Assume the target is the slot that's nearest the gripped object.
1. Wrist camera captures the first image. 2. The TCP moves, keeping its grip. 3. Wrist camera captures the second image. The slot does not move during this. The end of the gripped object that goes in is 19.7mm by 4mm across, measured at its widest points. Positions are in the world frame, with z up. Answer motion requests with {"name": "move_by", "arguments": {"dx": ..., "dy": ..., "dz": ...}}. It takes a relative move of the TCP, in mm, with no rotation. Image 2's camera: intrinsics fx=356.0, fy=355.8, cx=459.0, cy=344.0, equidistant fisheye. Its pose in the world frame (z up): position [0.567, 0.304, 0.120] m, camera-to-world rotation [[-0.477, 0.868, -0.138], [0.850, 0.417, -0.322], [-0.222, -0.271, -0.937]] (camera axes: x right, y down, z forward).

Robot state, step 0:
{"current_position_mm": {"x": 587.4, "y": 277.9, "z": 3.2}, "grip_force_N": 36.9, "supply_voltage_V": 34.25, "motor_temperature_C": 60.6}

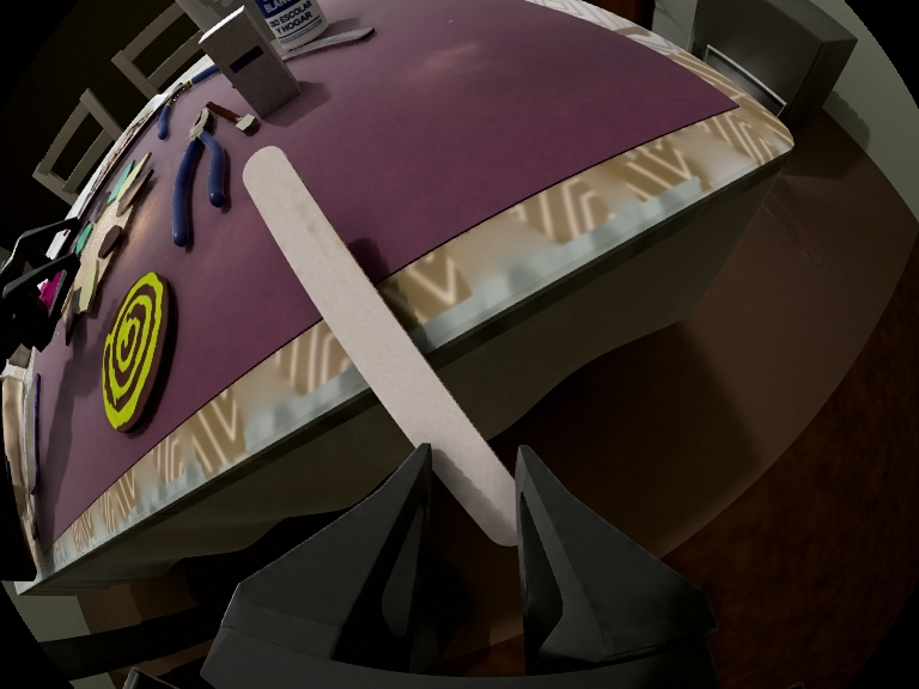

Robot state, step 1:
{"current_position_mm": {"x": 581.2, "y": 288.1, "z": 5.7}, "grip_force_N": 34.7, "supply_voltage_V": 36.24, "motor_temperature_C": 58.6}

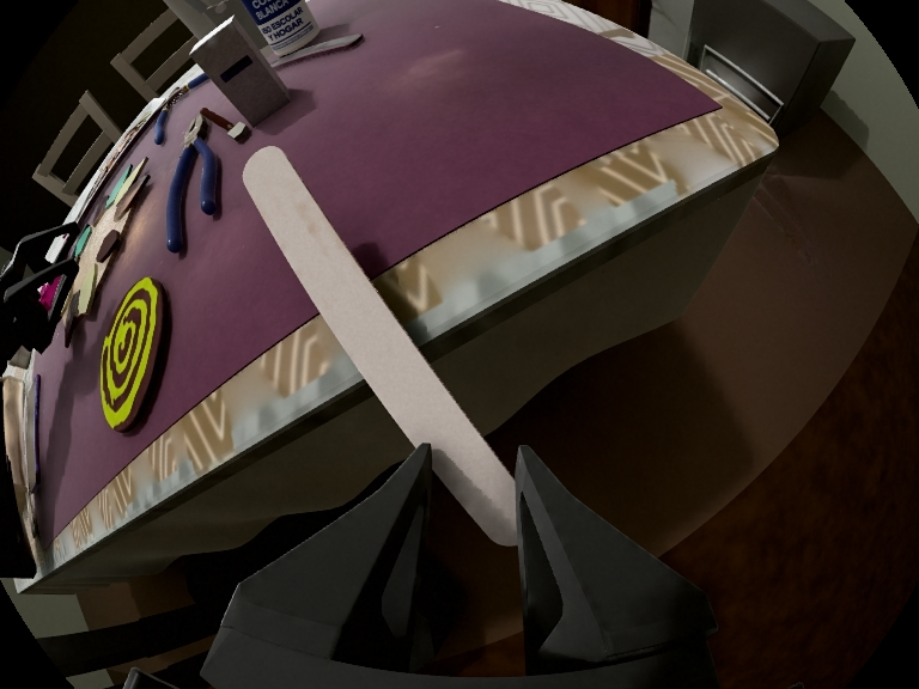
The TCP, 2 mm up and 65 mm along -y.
{"name": "move_by", "arguments": {"dx": 0.0, "dy": -65.0, "dz": 2.0}}
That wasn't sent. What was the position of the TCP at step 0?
{"x": 587.4, "y": 277.9, "z": 3.2}
